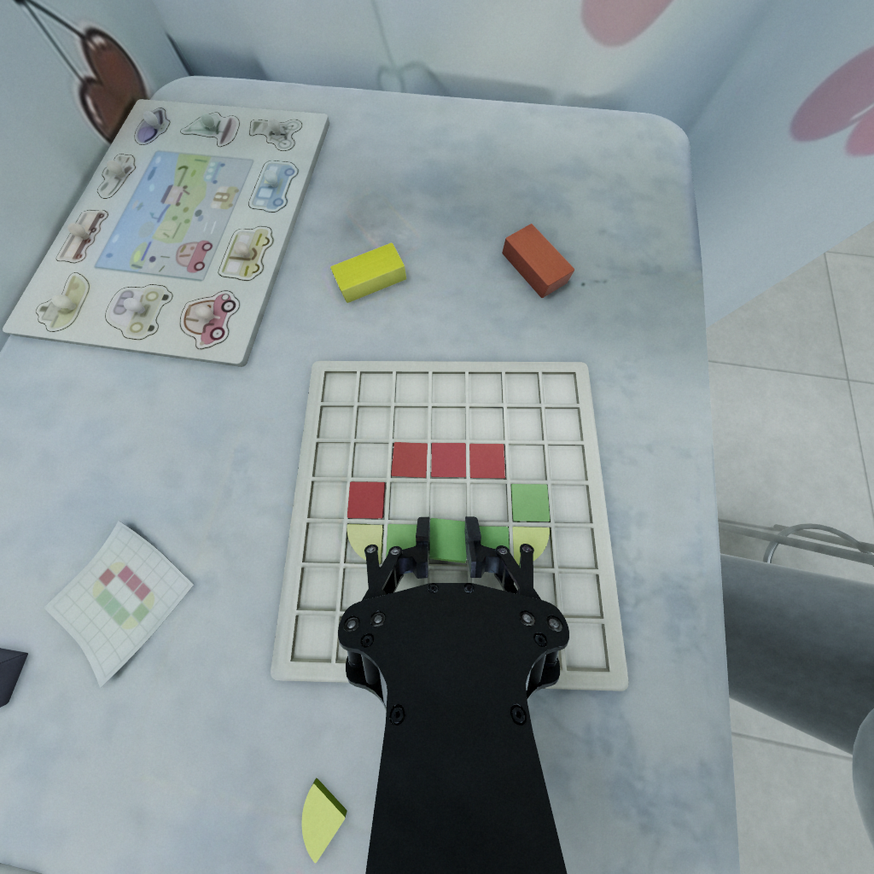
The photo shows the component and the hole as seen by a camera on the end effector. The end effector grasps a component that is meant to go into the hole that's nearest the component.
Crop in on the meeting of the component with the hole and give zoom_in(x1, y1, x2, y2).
zoom_in(390, 490, 490, 590)
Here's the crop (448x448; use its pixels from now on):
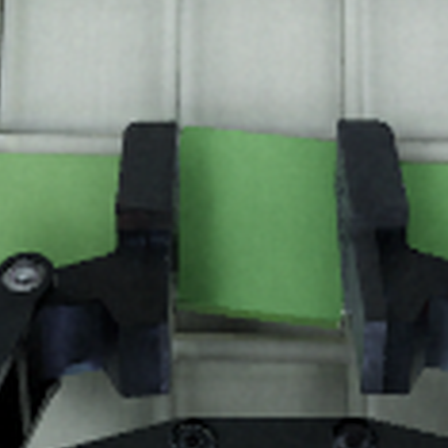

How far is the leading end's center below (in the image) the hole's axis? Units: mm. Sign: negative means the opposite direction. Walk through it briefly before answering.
Leading end at (257, 226), hole at (260, 248)
Gap along the axis ≈ 9.2 mm
Pushed straight in, it lands at (256, 216)
Its miss has a component of 31.4 px toward the top of the picture
Scale that way ≈ 6.87 px/mm
Offset = 31.4 / 6.87 = 4.6 mm
Final answer: -4.6

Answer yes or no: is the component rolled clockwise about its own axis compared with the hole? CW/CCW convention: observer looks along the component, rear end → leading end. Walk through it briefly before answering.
Across its leading end, its midline runs from (171, 216) to (344, 236)
Matched to the hole, that would run from (170, 225) to (344, 228)
So it's rolled about 5° clockwise
Final answer: Yes

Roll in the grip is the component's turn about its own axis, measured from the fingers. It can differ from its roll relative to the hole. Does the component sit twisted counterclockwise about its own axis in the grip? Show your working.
Across its leading end, its midline runs from (171, 216) to (344, 236)
Square in the fingers, that would run from (170, 227) to (344, 226)
So it's rolled about 7° clockwise
Final answer: No

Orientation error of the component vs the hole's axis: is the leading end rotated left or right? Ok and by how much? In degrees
Hard to tell from this view: somewhere between 20° left and 10° right. A closer look or another angle would help.

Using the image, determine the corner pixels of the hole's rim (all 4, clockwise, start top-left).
(175, 156), (346, 159), (348, 344), (172, 340)

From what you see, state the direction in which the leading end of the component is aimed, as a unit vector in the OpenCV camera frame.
[0.01, 0.67, 0.74]

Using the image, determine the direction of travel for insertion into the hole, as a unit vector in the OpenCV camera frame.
[0.02, 0.22, 0.97]

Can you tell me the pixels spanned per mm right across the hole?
6.5

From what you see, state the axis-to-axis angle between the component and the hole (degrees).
29
